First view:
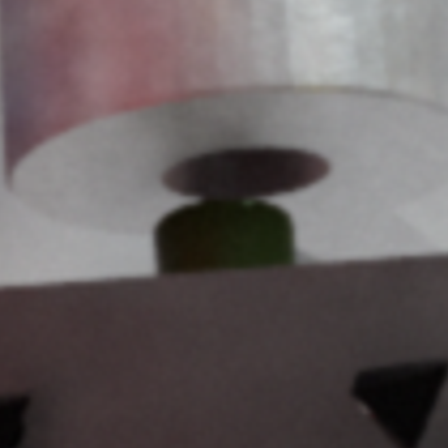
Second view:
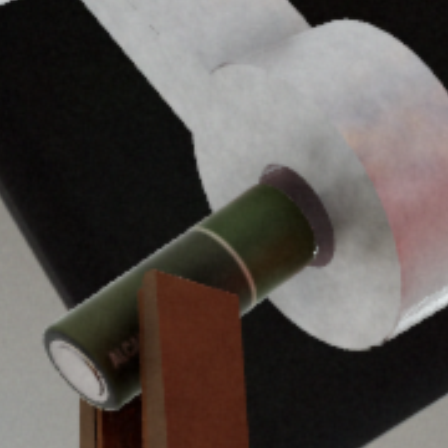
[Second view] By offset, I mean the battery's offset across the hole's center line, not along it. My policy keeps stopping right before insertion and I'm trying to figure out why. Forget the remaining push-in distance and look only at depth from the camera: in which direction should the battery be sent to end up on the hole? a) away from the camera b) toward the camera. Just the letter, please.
a
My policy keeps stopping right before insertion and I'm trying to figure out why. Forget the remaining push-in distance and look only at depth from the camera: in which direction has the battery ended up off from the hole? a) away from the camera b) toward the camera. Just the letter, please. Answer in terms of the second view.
b
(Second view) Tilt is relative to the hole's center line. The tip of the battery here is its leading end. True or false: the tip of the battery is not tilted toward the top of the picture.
False
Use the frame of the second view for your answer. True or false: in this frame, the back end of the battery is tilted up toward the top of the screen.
False
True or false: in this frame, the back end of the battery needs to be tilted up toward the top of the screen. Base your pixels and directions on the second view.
True
